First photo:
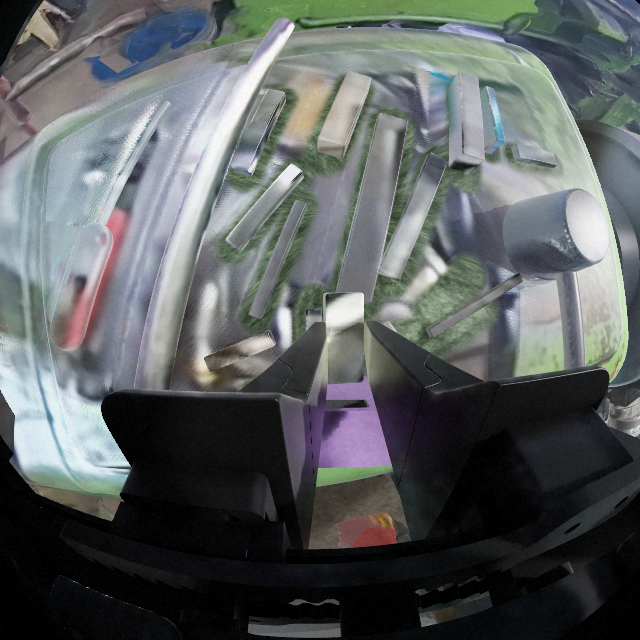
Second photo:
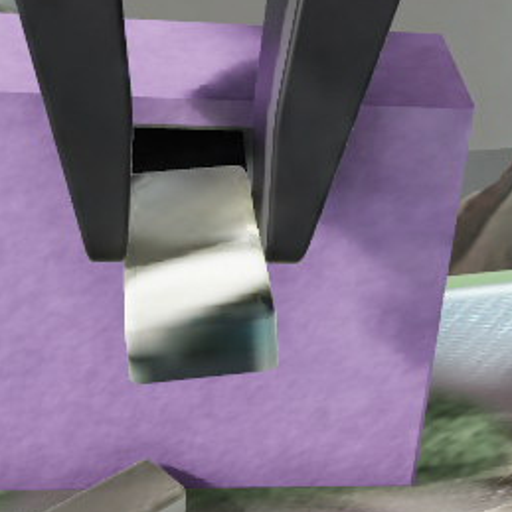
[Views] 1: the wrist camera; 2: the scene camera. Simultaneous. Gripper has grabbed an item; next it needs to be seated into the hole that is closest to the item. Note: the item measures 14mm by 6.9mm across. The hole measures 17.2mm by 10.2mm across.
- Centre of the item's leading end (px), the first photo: [344, 381]
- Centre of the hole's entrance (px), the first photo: [343, 403]
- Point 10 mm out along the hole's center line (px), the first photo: [344, 378]
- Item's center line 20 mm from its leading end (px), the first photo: [343, 328]
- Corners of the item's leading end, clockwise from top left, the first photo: [324, 379], [359, 377], [364, 382], [326, 385]
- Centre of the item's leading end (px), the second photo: [186, 193]
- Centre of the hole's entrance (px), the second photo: [182, 165]
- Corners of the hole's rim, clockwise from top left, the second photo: [111, 126], [256, 131], [250, 203], [109, 199]
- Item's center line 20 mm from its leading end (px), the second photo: [195, 277]
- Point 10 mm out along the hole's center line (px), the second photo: [183, 207]
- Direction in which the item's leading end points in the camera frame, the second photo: [-0.17, -0.39, 0.91]
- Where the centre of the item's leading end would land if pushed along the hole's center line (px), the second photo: [185, 155]
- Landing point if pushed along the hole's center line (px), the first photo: [343, 404]
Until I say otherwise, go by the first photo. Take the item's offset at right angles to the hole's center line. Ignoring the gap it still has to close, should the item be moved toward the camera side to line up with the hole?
No
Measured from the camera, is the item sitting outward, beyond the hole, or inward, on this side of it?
Inward
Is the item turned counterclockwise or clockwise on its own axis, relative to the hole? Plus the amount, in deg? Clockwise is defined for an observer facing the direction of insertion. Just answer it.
6° counterclockwise
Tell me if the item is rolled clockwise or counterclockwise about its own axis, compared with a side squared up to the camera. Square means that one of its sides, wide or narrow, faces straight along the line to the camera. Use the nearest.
Counterclockwise
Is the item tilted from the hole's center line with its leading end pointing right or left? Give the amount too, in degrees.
1° right
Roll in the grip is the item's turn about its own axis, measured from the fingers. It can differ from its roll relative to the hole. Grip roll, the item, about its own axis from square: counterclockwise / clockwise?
Counterclockwise
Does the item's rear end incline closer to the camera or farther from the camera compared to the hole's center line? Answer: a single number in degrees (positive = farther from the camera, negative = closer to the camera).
-5
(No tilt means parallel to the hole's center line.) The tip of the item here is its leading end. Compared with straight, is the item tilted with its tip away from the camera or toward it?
It's tilted with its tip away from the camera.
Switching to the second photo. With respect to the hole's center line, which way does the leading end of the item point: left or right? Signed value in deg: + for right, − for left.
-2
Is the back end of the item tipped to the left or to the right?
right
